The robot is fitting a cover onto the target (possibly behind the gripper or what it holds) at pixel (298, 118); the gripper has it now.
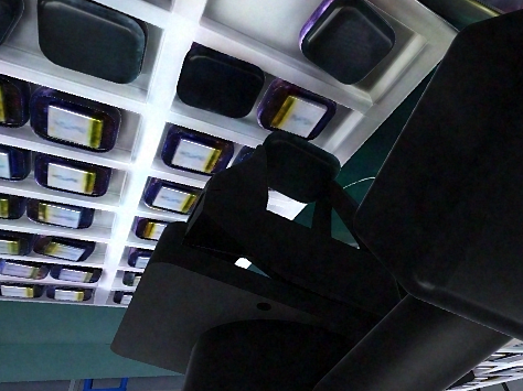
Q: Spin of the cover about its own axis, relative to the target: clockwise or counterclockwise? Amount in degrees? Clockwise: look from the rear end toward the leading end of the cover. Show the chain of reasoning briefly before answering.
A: Across its leading end, its midline runs from (258, 151) to (329, 186)
Matched to the target, that would run from (258, 150) to (328, 186)
So it's rolled about 0°
So: 0°
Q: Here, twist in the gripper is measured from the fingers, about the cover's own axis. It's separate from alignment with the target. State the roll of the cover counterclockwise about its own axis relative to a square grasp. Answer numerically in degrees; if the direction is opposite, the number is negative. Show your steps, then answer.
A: Across its leading end, its midline runs from (258, 151) to (329, 186)
Square in the fingers, that would run from (258, 150) to (328, 186)
So it's rolled about 1° counterclockwise
So: +1
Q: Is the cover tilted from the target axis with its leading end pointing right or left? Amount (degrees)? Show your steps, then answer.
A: Leading end at (294, 168)
10 mm back along its center line: (293, 178)
If it were straight, that would be at (297, 182)
The difference has a component of 2.9 px left
At about 1.83 px/mm, that's 2.9 / 1.83 = 1.6 mm
Its rear end leans asin(1.6 / 10) = 9° that way, so its leading end points right
So: Right, 9°
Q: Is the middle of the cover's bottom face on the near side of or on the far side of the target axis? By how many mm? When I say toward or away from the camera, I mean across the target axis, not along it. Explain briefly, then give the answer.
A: Leading end at (294, 168), target at (298, 118)
Gap along the axis ≈ 38.3 mm
Pushed straight on, it lands at (285, 126)
Its miss has a component of 4.4 px to the far side
Scale that way ≈ 1.18 px/mm
Offset = 4.4 / 1.18 = 3.7 mm
So: Far side, 3.7 mm
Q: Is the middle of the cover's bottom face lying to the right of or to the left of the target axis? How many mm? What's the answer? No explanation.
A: Left, 9.4 mm
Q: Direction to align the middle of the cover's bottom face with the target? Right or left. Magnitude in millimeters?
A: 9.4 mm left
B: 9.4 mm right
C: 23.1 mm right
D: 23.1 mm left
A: B
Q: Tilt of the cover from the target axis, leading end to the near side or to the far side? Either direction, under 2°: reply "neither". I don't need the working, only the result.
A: Far side
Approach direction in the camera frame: [-0.10, -0.73, 0.68]
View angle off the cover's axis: 33°
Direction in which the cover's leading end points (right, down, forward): [0.13, -0.54, 0.83]
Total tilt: 19°
